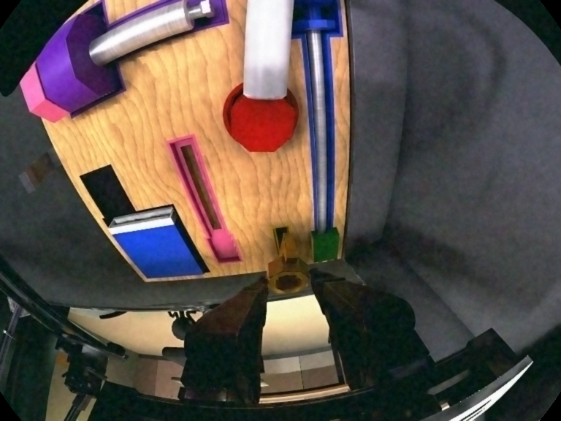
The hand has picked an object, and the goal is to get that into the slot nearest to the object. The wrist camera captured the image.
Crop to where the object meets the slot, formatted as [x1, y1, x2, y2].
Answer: [240, 210, 340, 310]
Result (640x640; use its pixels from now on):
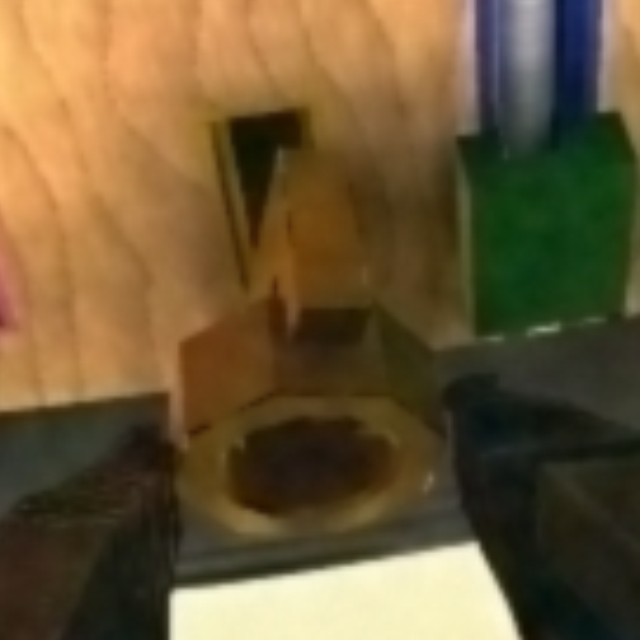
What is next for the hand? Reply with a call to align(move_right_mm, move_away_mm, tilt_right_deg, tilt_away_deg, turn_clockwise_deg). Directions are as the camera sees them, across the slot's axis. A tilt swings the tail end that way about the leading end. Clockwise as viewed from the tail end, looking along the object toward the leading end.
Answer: align(-0.1, -2.7, 1, 1, -15)
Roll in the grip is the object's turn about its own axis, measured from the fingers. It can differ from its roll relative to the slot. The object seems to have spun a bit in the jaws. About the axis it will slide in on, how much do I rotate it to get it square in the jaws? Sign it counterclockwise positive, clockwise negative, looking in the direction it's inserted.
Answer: 12°
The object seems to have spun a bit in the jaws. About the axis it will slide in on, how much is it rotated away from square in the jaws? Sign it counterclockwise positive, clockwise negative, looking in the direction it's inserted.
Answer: -12°
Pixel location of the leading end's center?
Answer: (284, 261)
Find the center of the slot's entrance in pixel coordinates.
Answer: (280, 239)
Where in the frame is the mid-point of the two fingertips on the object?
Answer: (306, 433)
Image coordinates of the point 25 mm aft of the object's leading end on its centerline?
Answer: (306, 445)
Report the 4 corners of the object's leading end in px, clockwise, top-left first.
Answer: (278, 145), (344, 148), (289, 359), (232, 357)
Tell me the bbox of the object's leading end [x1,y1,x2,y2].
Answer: [232, 145, 344, 359]
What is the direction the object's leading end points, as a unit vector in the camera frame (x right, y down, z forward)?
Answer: [-0.08, -0.63, 0.78]
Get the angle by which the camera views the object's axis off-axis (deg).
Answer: 49°
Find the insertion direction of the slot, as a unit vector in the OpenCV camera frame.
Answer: [-0.09, -0.64, 0.76]
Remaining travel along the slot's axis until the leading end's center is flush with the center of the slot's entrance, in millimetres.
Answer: 1.0 mm
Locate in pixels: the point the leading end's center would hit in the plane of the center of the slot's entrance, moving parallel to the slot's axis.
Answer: (283, 254)
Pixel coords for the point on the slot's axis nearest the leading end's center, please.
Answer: (281, 245)
